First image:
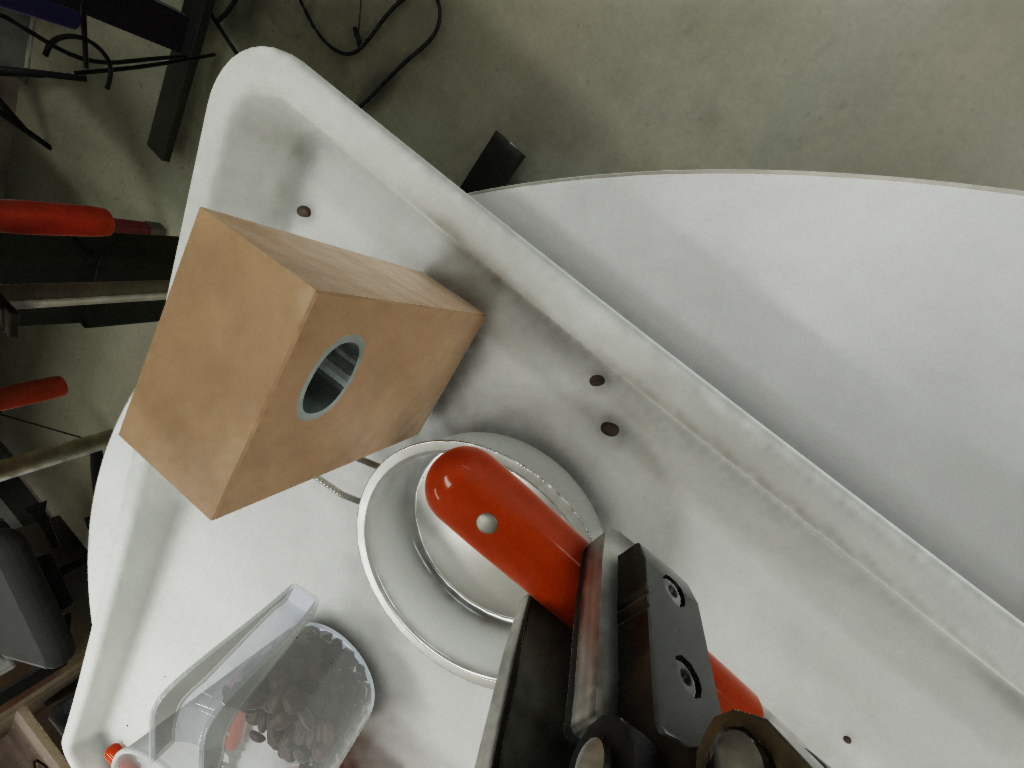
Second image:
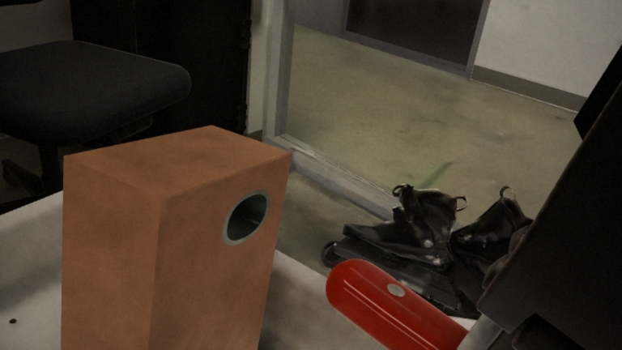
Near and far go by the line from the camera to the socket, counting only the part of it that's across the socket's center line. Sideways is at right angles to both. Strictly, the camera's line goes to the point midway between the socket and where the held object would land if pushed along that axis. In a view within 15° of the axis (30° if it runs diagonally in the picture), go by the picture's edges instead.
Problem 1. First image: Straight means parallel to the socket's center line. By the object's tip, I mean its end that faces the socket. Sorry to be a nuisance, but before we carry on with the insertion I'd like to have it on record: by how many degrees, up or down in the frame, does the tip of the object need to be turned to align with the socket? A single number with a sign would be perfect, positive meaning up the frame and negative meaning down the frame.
-3.2°
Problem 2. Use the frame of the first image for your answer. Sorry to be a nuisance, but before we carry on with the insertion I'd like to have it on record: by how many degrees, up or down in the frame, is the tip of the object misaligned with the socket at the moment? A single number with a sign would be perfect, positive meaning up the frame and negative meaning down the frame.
+3.2°
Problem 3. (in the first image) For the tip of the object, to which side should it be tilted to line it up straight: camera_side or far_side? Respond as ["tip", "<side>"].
["tip", "far_side"]
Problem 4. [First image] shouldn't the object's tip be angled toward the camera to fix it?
no
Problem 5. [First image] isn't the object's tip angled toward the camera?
yes
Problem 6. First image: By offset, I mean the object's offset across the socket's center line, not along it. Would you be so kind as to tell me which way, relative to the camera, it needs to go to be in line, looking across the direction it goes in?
Toward the camera
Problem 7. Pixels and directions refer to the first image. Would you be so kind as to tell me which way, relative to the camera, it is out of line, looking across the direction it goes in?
Away from the camera
